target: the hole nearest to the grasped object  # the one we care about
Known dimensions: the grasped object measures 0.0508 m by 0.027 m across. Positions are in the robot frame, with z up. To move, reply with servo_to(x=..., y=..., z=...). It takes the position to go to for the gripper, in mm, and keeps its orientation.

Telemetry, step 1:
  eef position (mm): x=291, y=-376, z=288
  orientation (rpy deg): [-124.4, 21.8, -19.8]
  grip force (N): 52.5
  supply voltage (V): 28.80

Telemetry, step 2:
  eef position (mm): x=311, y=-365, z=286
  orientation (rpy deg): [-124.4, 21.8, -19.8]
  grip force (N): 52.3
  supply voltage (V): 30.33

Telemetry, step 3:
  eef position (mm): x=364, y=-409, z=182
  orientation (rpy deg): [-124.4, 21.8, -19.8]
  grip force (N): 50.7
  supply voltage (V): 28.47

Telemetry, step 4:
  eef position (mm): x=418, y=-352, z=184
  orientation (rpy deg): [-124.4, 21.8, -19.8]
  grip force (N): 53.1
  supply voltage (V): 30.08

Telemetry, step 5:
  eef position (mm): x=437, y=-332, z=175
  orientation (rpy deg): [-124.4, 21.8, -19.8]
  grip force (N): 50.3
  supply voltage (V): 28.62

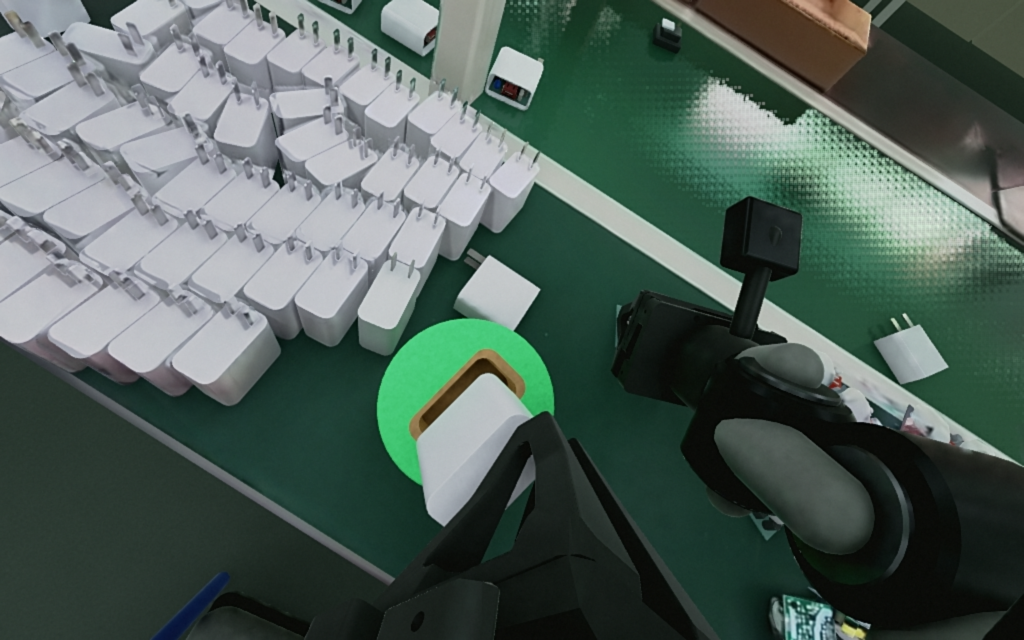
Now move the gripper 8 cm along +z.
servo_to(x=437, y=-332, z=255)

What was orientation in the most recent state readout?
[-124.4, 21.8, -19.8]
